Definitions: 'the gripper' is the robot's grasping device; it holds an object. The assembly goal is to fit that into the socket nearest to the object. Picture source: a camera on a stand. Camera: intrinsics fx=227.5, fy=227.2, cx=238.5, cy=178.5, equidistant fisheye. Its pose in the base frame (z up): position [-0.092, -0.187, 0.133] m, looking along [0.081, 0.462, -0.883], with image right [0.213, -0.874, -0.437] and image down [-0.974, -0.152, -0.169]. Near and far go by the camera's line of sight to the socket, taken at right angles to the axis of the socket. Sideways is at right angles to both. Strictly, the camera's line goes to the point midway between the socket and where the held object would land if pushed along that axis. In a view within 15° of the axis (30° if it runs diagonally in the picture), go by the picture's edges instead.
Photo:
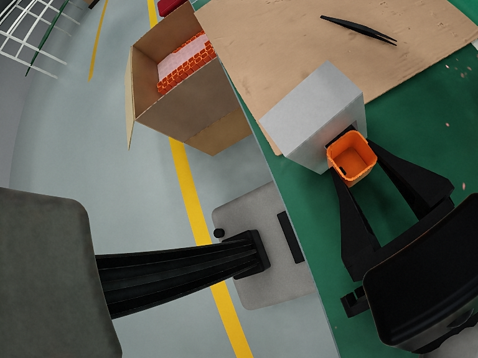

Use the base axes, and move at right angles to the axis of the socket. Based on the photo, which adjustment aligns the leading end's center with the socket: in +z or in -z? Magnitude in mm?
Hard to tell from this view: somewhere between 8 mm -z and 3 mm +z. A closer look or another angle would help.
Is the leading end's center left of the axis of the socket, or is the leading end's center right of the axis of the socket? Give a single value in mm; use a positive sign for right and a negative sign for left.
-6
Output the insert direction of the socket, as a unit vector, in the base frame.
[0.71, 0.71, 0.00]
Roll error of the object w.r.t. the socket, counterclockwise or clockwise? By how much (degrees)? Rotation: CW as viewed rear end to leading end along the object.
clockwise, 11°
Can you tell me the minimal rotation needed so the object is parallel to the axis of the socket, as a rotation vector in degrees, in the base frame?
[0, 0, 0]
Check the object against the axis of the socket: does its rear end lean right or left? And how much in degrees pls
0°
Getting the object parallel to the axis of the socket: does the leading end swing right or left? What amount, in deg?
0°
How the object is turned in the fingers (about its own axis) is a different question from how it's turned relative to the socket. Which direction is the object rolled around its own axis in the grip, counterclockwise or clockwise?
clockwise
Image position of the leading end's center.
(338, 145)
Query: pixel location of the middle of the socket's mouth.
(343, 139)
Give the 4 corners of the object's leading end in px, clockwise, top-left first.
(325, 147), (351, 128), (349, 144), (327, 160)
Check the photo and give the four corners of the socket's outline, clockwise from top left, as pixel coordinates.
(323, 146), (356, 119), (358, 133), (331, 155)
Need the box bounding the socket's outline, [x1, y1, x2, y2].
[323, 119, 358, 155]
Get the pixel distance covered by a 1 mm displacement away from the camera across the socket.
0.3
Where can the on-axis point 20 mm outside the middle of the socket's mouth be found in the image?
(357, 157)
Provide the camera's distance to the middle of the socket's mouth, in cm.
19.5 cm
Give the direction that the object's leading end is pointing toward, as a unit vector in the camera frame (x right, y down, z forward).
[-0.47, -0.79, 0.39]
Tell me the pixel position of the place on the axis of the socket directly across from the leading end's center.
(344, 141)
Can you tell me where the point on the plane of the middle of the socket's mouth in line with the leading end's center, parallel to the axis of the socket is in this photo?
(337, 143)
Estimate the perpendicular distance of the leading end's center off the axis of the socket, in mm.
7 mm
